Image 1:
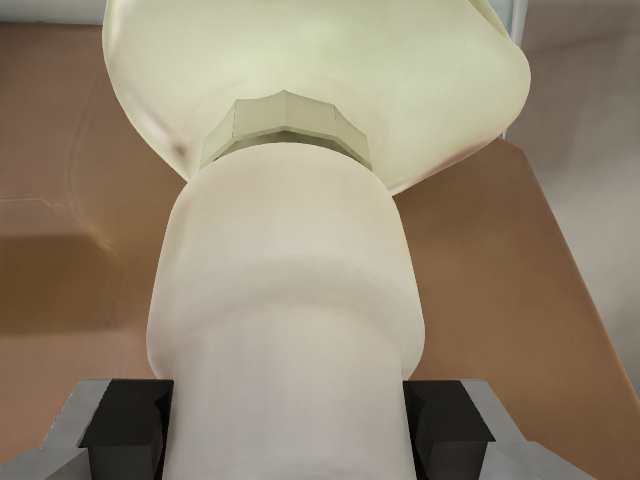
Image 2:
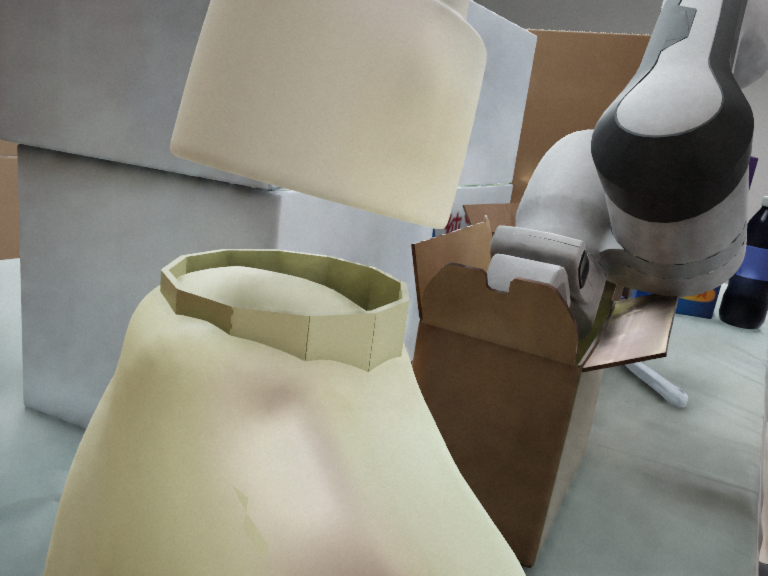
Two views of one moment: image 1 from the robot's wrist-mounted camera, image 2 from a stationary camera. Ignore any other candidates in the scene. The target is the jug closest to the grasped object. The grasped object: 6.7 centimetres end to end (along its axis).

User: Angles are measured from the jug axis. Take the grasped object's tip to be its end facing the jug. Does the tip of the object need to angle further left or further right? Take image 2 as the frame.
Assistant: Further right
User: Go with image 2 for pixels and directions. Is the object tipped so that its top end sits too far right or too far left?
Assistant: right
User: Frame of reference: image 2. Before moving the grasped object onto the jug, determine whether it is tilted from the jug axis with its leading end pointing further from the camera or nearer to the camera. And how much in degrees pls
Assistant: Nearer, 7°
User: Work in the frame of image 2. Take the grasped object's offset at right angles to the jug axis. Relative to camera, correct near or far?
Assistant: Near
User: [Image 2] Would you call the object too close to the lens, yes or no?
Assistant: No
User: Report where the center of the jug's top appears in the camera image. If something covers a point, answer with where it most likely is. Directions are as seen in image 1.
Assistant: [287, 199]
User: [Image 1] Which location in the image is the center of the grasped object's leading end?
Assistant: [286, 240]
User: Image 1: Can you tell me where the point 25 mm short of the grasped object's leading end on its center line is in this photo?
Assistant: [287, 316]
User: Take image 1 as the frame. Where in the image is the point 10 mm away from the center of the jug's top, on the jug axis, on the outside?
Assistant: [287, 226]
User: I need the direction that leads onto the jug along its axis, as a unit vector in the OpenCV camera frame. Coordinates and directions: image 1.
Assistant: [-0.04, -0.78, 0.62]
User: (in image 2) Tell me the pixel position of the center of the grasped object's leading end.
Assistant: [310, 193]
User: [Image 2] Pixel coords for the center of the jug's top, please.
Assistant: [290, 276]
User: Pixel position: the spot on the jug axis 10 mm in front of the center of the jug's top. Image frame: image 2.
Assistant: [294, 230]
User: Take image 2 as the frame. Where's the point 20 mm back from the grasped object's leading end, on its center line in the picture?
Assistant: [336, 98]
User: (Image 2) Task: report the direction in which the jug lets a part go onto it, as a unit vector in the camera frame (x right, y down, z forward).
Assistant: [-0.13, 0.96, 0.25]
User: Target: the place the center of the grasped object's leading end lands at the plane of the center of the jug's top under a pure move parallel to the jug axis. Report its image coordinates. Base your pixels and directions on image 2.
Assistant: [302, 275]
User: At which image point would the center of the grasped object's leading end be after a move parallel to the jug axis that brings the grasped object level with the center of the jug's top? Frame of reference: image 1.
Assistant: [286, 191]
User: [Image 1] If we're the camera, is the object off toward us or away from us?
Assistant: toward us
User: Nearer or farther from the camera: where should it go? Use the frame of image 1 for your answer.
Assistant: farther
